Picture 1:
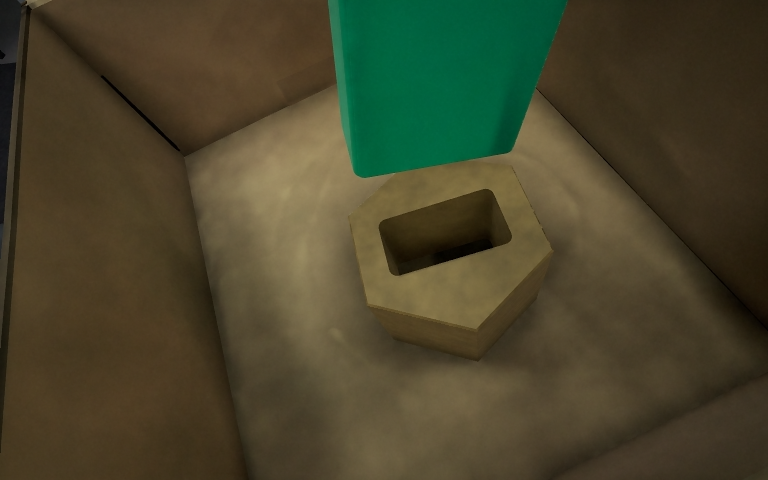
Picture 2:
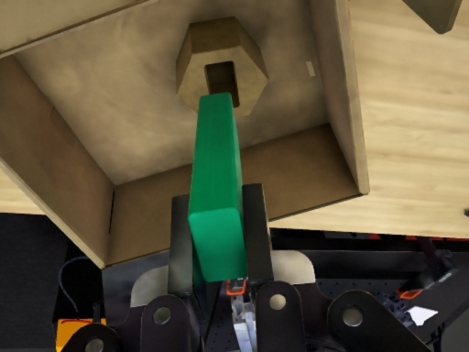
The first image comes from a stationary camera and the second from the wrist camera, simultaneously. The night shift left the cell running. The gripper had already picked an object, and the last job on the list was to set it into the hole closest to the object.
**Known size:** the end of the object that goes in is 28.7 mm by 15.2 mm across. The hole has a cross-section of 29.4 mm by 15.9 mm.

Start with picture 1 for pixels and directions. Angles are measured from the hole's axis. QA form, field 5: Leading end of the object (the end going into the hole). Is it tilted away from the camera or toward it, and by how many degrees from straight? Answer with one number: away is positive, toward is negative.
-4°
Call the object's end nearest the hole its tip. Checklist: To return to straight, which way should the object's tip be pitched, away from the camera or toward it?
The tip should be pitched 4° away from the camera.
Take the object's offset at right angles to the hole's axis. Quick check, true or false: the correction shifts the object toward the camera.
True
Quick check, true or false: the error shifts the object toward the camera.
False
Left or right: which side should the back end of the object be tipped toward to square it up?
Left
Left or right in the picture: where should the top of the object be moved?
Left
